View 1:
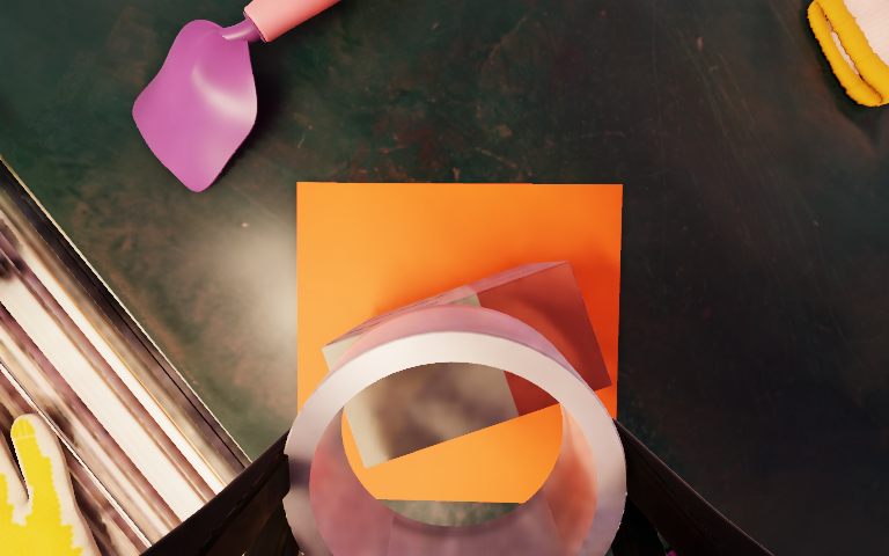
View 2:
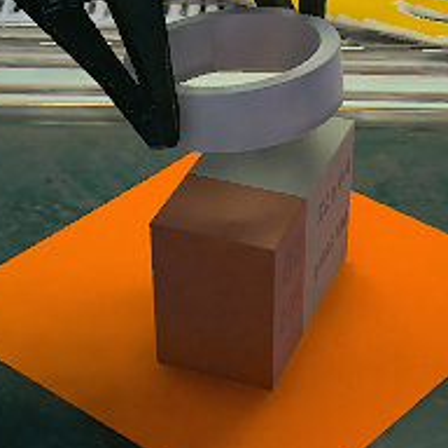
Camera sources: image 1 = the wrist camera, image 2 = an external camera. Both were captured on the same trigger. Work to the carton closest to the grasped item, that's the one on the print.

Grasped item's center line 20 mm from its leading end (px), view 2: [232, 57]
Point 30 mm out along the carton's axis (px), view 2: [258, 102]
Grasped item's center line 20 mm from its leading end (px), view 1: [452, 483]
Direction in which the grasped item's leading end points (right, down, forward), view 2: [0.09, 0.80, 0.59]
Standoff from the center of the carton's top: 21 mm
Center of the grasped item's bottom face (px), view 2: [238, 104]
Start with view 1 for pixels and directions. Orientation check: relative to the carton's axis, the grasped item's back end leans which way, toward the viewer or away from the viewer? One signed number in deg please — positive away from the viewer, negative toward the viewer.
8
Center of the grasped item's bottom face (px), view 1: [451, 433]
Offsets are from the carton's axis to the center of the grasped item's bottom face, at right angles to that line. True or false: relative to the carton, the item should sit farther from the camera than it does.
False
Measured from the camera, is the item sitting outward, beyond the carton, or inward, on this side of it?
Outward
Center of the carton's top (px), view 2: [257, 168]
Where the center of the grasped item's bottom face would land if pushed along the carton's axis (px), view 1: [451, 404]
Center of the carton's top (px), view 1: [466, 366]
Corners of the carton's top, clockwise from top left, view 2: [242, 97], [356, 119], [275, 250], [147, 222]
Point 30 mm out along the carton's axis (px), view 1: [471, 398]
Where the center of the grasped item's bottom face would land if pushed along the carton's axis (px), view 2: [238, 150]
